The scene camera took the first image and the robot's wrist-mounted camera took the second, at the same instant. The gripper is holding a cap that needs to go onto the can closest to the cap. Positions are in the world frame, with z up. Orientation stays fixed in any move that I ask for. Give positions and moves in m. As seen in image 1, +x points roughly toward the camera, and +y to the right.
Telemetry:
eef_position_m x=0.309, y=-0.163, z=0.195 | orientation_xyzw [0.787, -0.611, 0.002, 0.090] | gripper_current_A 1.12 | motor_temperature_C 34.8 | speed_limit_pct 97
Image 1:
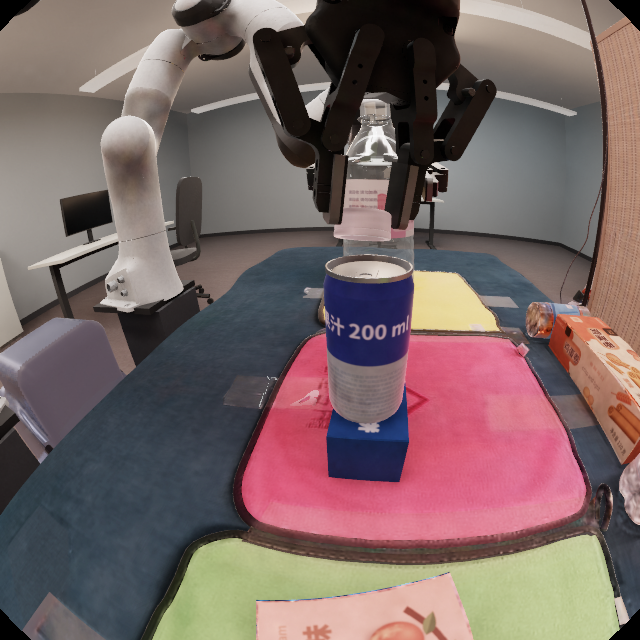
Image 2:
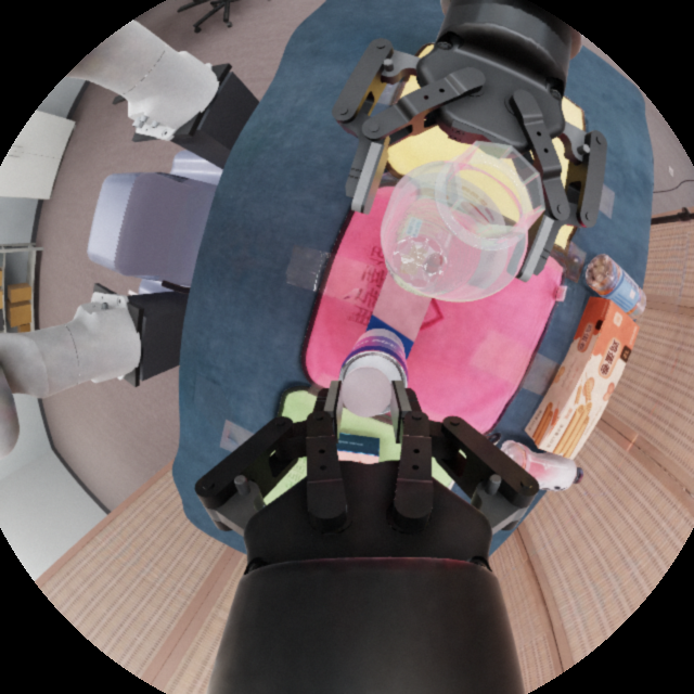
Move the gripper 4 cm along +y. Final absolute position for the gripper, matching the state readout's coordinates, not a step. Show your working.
Now at x=0.309, y=-0.163, z=0.195
Move by x=0.000, y=0.040, z=0.000
x: 0.309 + 0.000 = 0.309
y: -0.163 + 0.040 = -0.123
z: 0.195 + 0.000 = 0.195
Answer: x=0.309, y=-0.123, z=0.195
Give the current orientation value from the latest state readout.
[0.787, -0.611, 0.002, 0.090]
